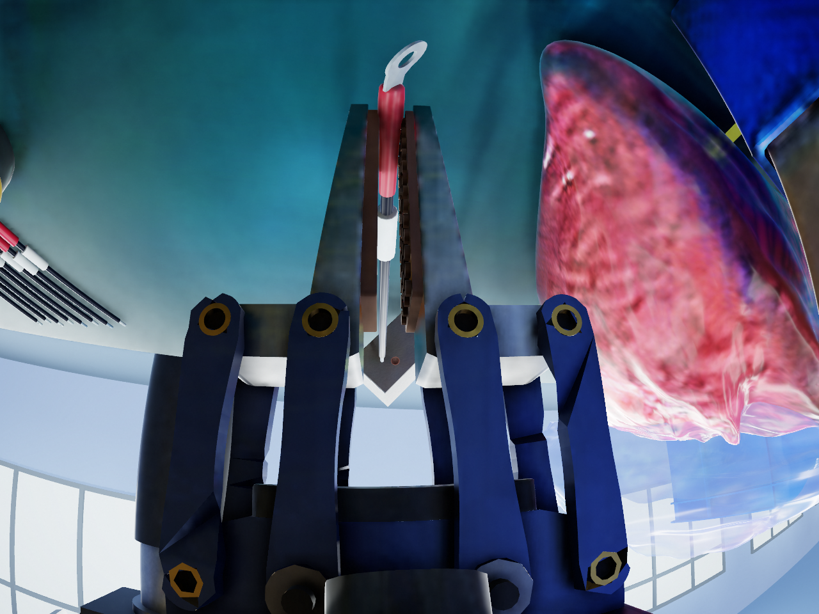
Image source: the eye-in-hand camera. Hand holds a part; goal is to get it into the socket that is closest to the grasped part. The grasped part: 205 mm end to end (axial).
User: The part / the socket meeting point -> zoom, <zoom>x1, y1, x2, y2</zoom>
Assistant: <zoom>340, 300, 440, 400</zoom>
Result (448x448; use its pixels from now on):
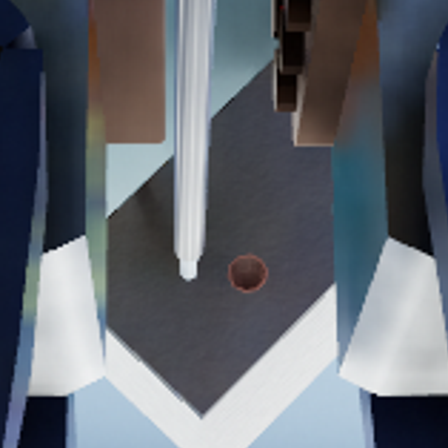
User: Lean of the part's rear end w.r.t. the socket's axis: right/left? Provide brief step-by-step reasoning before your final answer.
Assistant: Leading end at (188, 271)
50 mm back along its center line: (191, 128)
If it were straight, that would be at (163, 129)
The difference has a component of 28.2 px right
At about 8.53 px/mm, that's 28.2 / 8.53 = 3.3 mm
Its rear end leans asin(3.3 / 50) = 4° that way, so its leading end points left
Answer: right
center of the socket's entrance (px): (247, 273)
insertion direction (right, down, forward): [0.00, 0.45, 0.89]
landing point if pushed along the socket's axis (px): (189, 275)
